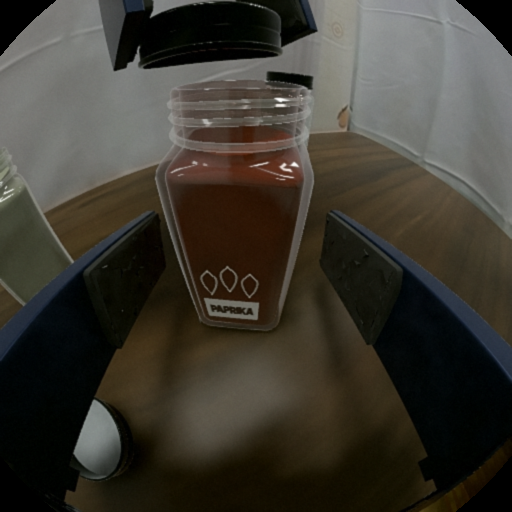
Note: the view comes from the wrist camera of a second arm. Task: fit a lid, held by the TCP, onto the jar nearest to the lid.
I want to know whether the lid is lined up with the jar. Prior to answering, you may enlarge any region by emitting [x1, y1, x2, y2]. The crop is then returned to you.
[70, 0, 360, 290]
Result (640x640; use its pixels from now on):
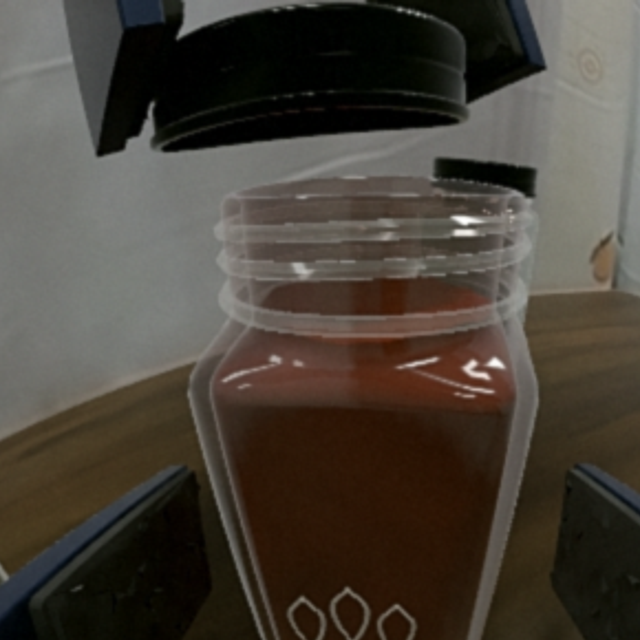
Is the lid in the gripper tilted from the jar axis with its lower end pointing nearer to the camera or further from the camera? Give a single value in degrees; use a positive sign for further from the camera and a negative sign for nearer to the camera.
-2
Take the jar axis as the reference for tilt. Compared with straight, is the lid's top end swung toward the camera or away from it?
The top end is swung away from the camera.
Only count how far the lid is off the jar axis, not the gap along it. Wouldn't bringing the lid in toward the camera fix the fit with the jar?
Yes
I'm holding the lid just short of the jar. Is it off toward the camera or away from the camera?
It's off away from the camera.
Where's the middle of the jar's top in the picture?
(374, 182)
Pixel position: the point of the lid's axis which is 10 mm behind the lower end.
(306, 61)
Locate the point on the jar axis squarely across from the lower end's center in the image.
(375, 120)
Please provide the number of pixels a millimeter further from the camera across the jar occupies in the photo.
0.7
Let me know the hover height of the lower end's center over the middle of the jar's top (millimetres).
8.0 mm
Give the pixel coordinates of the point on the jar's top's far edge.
(366, 175)
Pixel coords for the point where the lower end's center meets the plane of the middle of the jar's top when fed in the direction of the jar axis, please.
(310, 180)
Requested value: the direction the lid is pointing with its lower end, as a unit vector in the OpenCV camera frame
[0.00, 0.69, 0.72]
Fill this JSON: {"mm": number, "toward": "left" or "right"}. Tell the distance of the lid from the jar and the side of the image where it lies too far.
{"mm": 7.9, "toward": "left"}
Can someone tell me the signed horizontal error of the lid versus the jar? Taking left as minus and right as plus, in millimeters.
-7.9 mm
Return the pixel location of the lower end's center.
(309, 126)
